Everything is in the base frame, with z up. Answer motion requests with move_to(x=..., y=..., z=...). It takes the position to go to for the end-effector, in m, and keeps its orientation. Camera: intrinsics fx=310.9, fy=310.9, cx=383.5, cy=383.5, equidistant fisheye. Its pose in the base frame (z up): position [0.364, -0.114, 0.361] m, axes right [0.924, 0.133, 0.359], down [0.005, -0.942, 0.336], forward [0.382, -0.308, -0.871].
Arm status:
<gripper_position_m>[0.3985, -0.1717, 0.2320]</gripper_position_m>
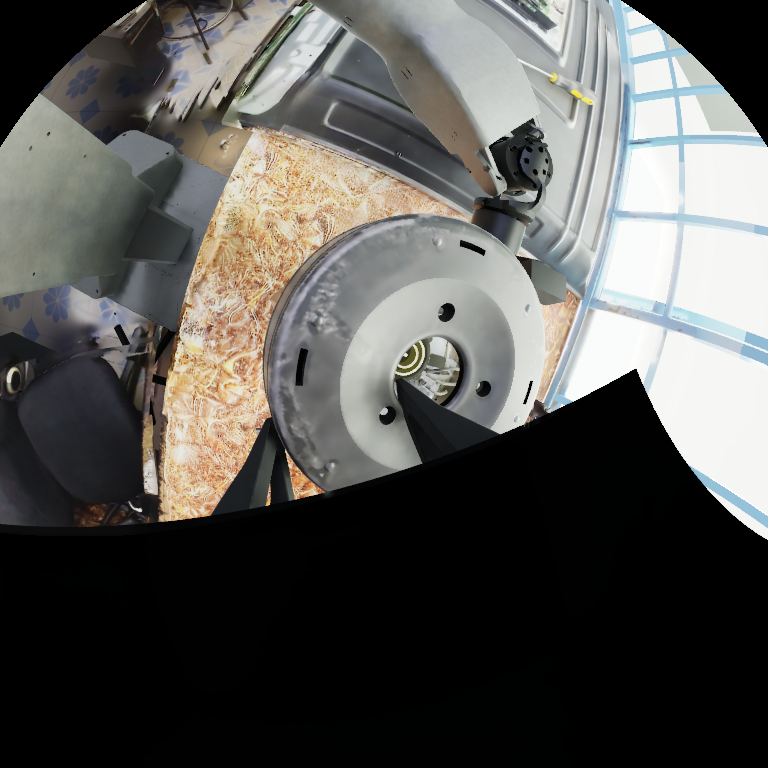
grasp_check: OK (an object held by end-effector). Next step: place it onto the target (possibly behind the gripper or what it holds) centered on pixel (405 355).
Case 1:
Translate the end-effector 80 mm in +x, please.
move_to(x=0.4785, y=-0.1717, z=0.2320)

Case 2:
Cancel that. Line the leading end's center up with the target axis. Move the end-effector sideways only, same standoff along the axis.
move_to(x=0.4037, y=-0.1708, z=0.2320)
